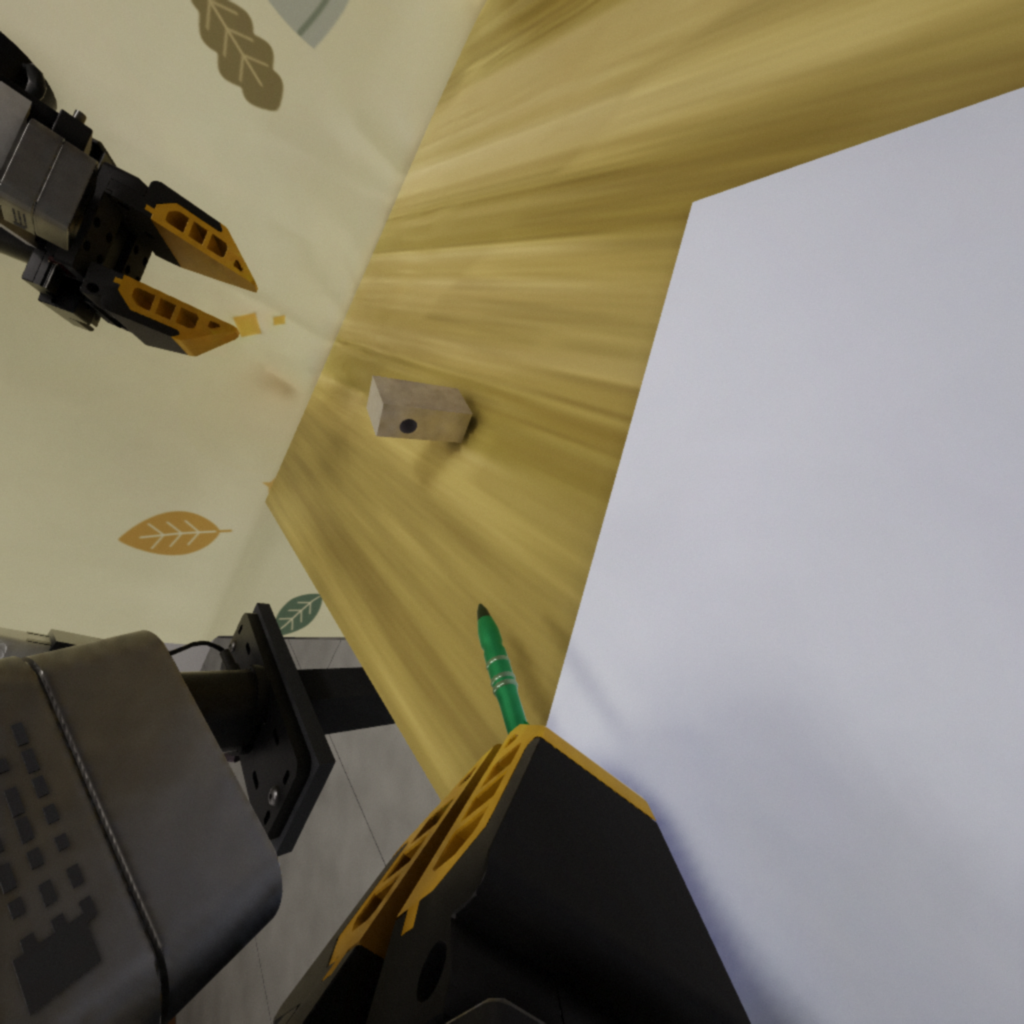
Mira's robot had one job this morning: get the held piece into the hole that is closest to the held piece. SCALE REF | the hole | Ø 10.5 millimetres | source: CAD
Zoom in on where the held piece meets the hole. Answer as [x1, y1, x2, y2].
[230, 340, 650, 760]
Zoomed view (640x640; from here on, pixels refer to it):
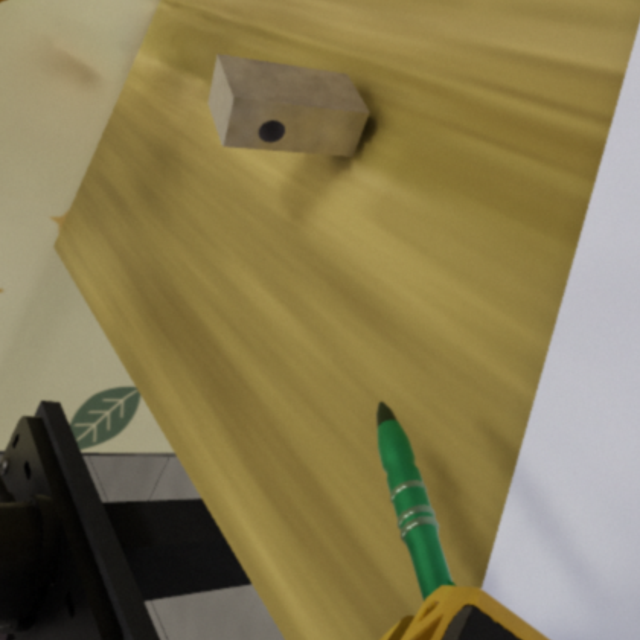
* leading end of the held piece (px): x=381, y=403
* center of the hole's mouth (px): x=271, y=131
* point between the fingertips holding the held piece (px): x=440, y=620
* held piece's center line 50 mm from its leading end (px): x=432, y=571
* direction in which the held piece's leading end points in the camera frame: [-0.29, -0.57, 0.77]
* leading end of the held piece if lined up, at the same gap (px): x=380, y=395
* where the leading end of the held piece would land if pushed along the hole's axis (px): x=274, y=141
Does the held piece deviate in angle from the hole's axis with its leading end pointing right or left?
right
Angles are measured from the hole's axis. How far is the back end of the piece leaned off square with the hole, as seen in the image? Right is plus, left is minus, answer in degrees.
-4°
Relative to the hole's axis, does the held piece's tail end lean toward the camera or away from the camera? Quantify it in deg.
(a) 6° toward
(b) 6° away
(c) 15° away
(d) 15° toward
d
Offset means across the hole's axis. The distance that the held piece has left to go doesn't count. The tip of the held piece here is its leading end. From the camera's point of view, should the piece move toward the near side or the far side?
Toward the near side.
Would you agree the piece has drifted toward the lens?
No
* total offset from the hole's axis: 5.0 mm
